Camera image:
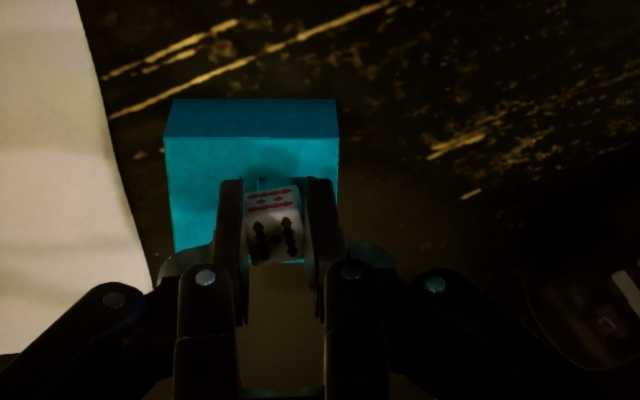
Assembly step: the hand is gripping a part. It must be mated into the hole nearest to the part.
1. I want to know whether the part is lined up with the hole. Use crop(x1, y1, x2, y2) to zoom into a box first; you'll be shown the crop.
crop(200, 120, 350, 270)
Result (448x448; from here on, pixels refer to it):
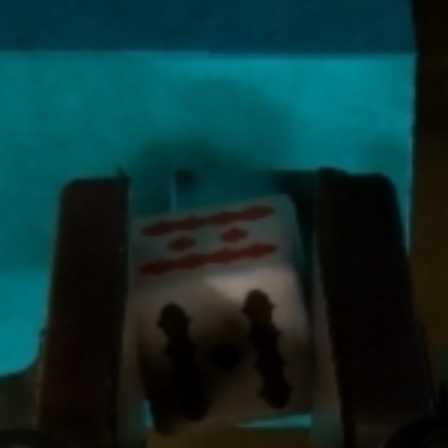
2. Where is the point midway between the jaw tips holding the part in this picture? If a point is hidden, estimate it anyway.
[225, 266]
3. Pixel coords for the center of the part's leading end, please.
[223, 273]
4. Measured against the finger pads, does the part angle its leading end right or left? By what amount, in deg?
0.0°
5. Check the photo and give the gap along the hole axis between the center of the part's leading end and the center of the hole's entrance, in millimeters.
8.3
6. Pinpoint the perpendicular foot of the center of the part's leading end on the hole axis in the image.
[262, 293]
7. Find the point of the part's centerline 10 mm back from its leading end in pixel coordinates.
[224, 326]
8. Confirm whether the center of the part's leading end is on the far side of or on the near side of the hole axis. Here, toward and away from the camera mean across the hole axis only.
near side
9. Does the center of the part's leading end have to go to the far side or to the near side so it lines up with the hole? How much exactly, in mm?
2.2 mm to the far side
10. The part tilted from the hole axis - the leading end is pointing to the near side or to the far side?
far side
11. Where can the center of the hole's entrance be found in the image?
[262, 244]
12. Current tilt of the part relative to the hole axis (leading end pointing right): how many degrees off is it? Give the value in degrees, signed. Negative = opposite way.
-1.0
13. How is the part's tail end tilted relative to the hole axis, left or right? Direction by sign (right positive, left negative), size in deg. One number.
1.0
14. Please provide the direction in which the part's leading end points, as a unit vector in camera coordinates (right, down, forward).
[-0.06, -0.47, 0.88]
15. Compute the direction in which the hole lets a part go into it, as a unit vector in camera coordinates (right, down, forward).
[-0.04, -0.56, 0.83]
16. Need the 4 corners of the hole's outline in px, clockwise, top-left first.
[169, 168], [354, 169], [350, 317], [173, 317]
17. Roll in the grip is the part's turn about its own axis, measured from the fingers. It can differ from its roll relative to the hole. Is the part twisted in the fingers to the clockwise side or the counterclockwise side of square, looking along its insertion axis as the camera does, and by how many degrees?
the counterclockwise side, 9.1 degrees
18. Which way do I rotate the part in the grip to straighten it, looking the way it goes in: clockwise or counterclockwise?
clockwise
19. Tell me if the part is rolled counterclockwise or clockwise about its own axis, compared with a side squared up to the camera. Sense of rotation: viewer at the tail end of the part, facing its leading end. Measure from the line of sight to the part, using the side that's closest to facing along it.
counterclockwise
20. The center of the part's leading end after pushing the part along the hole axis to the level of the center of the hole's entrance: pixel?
[224, 225]
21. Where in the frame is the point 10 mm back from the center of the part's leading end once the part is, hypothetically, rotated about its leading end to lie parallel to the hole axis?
[222, 335]
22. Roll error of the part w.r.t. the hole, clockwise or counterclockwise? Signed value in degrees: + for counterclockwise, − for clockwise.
9.8
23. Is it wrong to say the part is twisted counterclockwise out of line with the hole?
No
